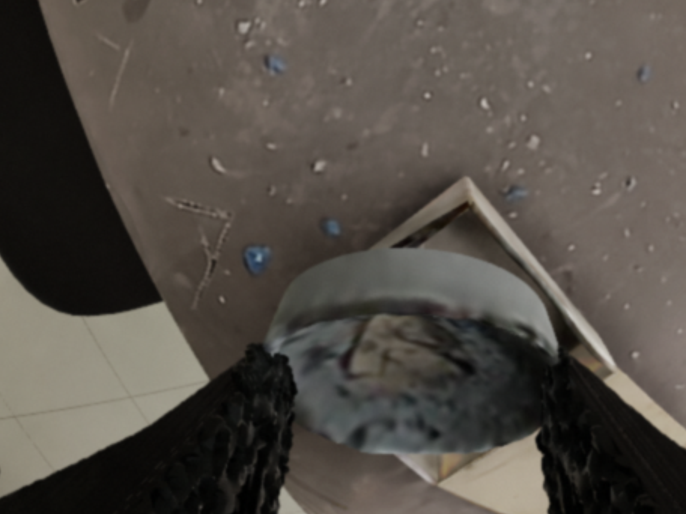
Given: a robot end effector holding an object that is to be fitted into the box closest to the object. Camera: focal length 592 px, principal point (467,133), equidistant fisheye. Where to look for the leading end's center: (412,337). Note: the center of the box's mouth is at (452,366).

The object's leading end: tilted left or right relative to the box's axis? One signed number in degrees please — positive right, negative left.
1
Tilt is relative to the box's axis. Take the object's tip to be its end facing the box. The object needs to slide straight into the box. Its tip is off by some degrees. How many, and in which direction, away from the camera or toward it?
22 degrees, toward the camera.
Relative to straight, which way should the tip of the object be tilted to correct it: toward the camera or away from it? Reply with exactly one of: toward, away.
away
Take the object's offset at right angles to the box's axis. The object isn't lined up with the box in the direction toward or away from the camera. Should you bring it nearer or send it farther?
Farther
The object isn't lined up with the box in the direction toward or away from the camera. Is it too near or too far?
Too near
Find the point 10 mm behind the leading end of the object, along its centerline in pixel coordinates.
(411,384)
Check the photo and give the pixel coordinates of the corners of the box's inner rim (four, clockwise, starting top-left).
(280,345), (471,206), (615,374), (437,482)
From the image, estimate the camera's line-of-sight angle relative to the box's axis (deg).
35°
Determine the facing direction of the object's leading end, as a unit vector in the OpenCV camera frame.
[-0.04, -0.57, 0.82]
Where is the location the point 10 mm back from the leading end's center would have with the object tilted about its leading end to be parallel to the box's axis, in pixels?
(410,368)
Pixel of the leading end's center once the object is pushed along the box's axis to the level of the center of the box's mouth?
(414,306)
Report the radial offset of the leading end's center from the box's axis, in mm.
16.5 mm
